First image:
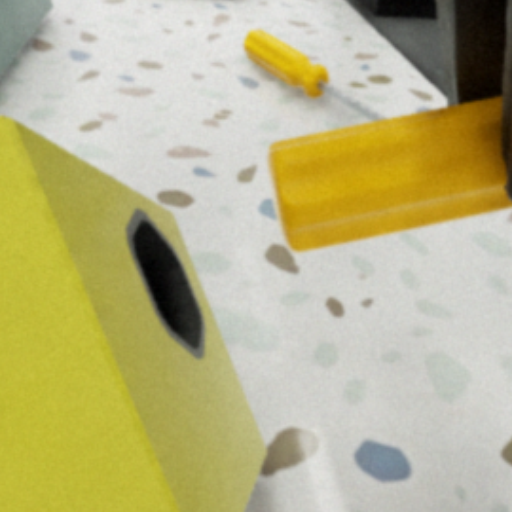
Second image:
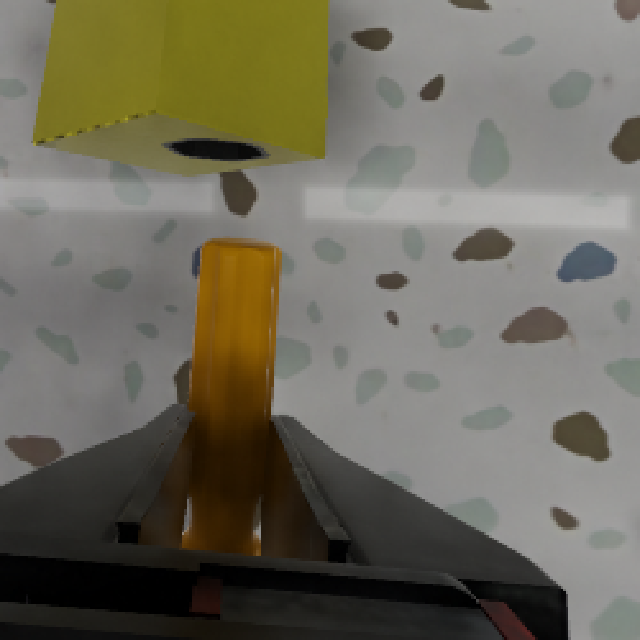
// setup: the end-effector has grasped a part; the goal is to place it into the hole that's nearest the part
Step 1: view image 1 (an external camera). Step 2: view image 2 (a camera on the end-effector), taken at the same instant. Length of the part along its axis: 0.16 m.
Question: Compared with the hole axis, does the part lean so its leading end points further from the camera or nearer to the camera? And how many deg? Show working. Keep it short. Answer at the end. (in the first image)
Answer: If it were straight, the part would be seen about 89° from end-on
It's seen about 93° from end-on
Its back end leans 93 - 89 = 4° further from the camera, so its leading end points nearer to the camera
Answer: 4 degrees nearer
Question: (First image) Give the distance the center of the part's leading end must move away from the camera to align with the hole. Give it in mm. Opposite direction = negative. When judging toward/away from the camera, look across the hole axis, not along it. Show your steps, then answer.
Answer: The first image: leading end at [274, 201], hole at [171, 285]
The second image: leading end at [242, 240], hole at [216, 150]
Let g be the gap along the axis, d the offset away from the first image's camera, and s the offset downward in the first image
s ≈ -6.3 mm
In the first image it looks 20.8 mm out along the axis: 0.96 g + 0.28 d + 0.01 s = 20.8
In the second image it looks 7.2 mm across the axis (right is positive): 0.88 d - 0.48 s = 7.2
Solving: g = 20.3 mm, d = 4.7 mm
Answer: -4.7
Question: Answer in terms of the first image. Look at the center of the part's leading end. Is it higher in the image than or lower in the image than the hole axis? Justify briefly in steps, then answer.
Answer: Leading end at [274, 201], hole at [171, 285]
Gap along the axis ≈ 20.3 mm
Pushed straight in, it lands at [162, 246]
Its miss has a component of 39.6 px toward the top of the picture
Scale that way ≈ 6.33 px/mm
Offset = 39.6 / 6.33 = 6.3 mm
Answer: Higher
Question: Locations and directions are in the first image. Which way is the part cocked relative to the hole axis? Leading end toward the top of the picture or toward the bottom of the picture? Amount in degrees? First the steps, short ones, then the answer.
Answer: Leading end at [274, 201]
30 mm back along its center line: [448, 166]
If it were straight, that would be at [448, 132]
The difference has a component of 31.5 px toward the bottom of the picture
At about 6.41 px/mm, that's 31.5 / 6.41 = 4.9 mm
Its back end leans asin(4.9 / 30) = 9° that way, so its leading end points toward the top of the picture
Answer: 9 degrees up
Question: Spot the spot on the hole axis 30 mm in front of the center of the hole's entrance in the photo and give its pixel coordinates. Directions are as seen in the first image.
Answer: [345, 217]
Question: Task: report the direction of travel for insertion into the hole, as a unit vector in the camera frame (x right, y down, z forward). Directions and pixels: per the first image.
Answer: [-0.94, 0.35, 0.07]
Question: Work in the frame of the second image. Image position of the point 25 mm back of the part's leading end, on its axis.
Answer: [233, 358]
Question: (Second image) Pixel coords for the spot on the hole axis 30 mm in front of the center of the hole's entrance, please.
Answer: [206, 284]
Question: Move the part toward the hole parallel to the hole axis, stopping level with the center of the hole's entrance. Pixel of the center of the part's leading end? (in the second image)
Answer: [247, 150]
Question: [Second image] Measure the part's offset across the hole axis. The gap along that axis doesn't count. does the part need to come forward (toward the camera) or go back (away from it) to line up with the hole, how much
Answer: back, 3.0 mm
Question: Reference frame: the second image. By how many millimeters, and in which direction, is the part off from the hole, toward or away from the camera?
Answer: 3.0 mm toward the camera
